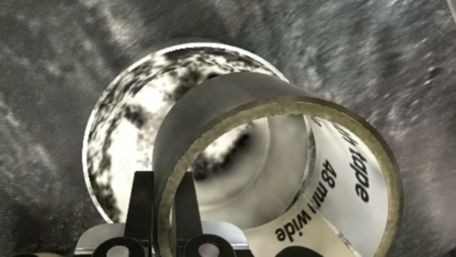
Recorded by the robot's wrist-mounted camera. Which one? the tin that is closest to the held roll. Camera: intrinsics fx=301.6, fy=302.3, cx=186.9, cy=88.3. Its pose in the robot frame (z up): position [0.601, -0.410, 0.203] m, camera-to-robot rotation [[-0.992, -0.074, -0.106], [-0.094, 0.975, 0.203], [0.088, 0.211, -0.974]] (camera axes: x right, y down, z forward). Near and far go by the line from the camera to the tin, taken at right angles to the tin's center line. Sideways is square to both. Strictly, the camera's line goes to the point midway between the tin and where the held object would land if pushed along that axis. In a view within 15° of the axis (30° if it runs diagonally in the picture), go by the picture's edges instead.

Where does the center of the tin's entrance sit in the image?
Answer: [201, 159]
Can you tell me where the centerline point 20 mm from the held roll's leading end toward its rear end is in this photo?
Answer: [254, 179]
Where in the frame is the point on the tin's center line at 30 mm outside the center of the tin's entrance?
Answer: [210, 190]
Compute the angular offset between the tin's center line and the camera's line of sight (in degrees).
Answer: 26°
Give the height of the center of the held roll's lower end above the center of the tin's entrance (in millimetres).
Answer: 7.4 mm
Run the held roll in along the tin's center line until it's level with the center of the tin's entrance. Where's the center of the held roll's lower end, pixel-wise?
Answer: [237, 153]
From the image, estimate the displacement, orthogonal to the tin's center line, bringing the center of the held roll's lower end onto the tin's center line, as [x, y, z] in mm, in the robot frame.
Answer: [18.7, 4.1, 0.0]
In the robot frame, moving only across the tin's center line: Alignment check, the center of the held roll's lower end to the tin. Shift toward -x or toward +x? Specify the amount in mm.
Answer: +x, 18.7 mm
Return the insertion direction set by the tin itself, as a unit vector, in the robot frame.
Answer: [0.00, 0.00, -1.00]
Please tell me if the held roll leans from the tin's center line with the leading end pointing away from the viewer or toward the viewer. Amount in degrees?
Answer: 0°
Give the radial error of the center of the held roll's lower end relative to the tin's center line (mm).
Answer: 19.1 mm
